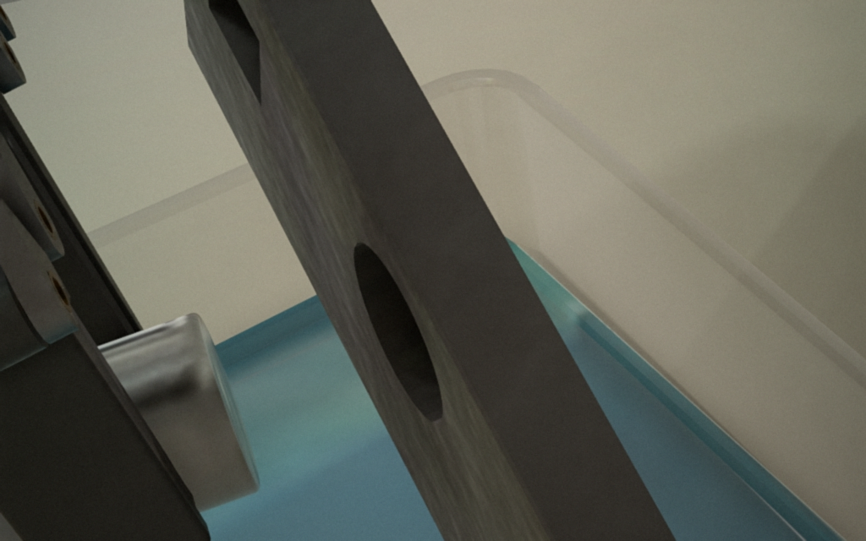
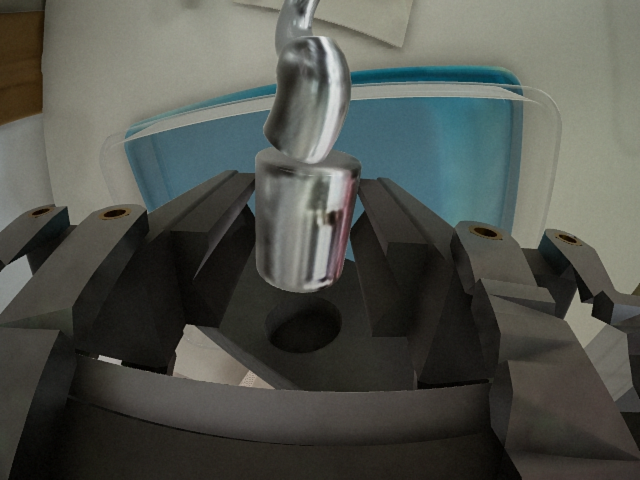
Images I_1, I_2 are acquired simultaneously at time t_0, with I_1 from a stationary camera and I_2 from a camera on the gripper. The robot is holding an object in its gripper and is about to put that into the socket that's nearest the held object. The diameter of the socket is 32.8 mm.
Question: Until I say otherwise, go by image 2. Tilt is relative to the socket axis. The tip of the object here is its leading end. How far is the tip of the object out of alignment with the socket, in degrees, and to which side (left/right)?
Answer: 11 degrees, left

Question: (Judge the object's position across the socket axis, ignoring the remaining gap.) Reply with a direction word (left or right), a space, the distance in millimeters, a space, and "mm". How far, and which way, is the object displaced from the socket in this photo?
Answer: right 2 mm

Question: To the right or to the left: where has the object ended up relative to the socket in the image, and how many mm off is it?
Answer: To the right, 2 mm

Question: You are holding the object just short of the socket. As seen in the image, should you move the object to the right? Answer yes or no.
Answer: No
